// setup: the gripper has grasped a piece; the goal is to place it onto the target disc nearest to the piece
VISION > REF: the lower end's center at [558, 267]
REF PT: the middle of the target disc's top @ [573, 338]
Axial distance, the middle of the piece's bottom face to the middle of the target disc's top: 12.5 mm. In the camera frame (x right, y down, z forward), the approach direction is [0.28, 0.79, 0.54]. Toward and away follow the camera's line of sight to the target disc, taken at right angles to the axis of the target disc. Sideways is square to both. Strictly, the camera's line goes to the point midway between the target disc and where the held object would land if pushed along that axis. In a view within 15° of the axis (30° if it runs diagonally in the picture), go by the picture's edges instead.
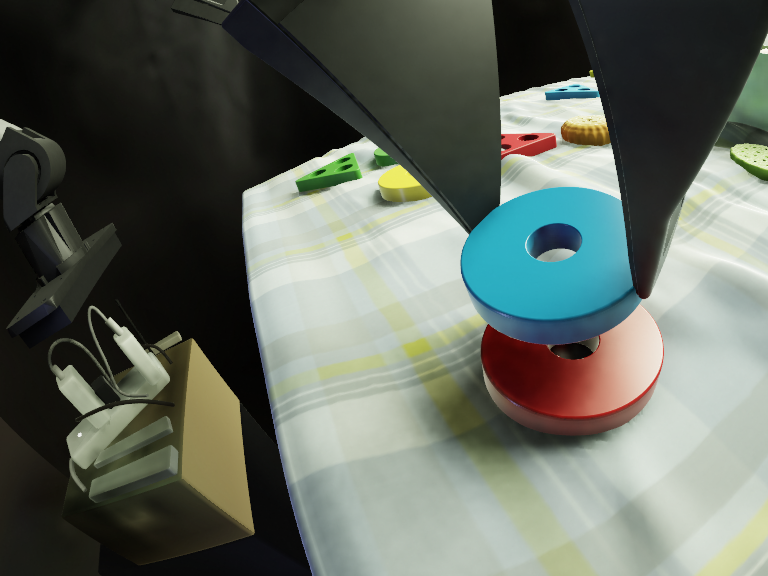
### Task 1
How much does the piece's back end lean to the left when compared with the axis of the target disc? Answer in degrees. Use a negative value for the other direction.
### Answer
5.0

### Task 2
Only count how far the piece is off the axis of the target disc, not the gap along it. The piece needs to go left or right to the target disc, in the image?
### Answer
Right

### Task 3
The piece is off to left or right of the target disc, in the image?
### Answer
Left

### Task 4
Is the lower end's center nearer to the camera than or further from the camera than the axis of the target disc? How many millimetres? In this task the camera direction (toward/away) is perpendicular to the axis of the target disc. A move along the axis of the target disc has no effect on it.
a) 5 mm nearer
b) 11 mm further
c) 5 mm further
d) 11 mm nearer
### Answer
b

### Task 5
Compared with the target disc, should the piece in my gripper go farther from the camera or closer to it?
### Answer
It should go closer to the camera.

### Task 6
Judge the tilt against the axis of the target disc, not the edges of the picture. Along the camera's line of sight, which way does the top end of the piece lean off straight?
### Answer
Toward the camera

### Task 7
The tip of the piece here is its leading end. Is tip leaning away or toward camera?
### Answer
away

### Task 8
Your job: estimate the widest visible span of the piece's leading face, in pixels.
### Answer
182 px

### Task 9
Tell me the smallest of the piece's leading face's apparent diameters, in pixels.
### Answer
134 px

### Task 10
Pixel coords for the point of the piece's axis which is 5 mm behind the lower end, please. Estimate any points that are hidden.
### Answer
[555, 251]

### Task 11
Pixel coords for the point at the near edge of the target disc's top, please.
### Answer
[569, 420]

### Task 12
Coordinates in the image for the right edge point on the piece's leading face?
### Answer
[649, 260]

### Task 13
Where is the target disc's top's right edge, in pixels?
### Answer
[664, 339]

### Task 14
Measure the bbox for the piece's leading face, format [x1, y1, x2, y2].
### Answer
[468, 210, 650, 345]

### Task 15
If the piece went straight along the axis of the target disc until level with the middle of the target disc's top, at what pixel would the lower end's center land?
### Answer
[558, 307]
